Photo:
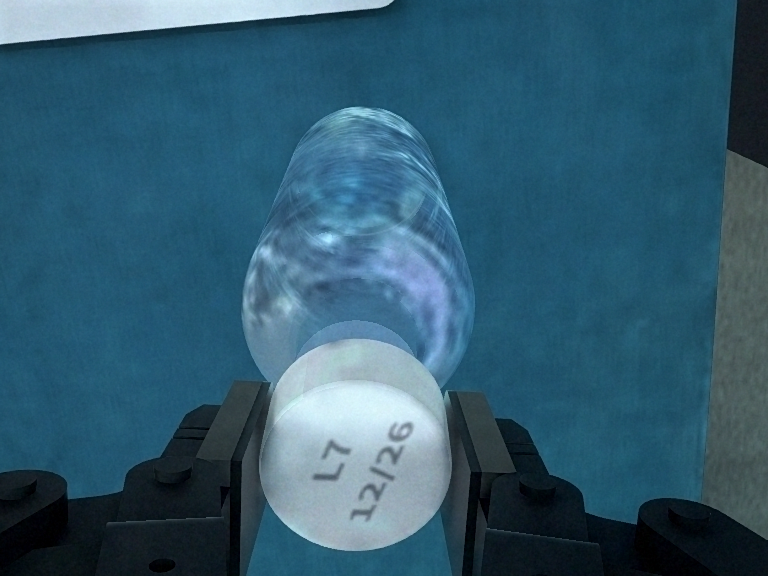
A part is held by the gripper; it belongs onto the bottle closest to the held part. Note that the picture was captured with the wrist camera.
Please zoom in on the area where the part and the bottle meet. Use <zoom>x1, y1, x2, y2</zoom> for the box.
<zoom>150, 210, 510, 570</zoom>
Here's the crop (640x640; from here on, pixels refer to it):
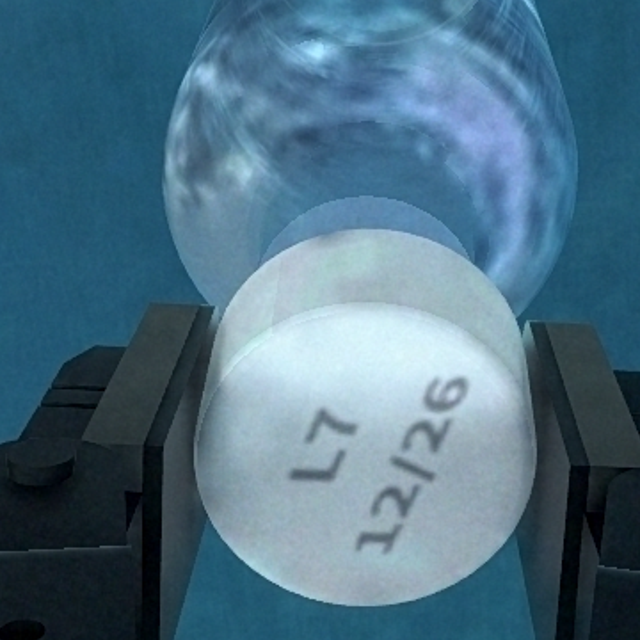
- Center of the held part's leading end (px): (368, 373)
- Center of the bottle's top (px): (366, 301)
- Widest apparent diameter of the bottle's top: 227 px
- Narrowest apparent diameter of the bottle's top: 200 px
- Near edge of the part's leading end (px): (370, 227)
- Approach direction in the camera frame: [-0.02, -0.34, 0.94]
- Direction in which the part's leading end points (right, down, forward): [-0.02, -0.32, 0.95]
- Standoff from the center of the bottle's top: 20.5 mm
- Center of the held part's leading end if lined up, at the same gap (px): (365, 389)
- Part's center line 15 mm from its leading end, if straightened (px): (368, 452)
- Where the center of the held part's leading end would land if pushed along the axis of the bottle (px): (369, 286)

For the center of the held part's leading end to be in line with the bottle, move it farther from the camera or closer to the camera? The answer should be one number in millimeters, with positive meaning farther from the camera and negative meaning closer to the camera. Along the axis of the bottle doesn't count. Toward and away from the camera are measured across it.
1.9

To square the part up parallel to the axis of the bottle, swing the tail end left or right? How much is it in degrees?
0 deg

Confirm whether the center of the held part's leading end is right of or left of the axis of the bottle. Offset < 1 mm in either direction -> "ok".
ok

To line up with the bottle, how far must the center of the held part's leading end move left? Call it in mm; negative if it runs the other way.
0.4

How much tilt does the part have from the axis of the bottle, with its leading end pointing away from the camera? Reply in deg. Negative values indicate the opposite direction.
1
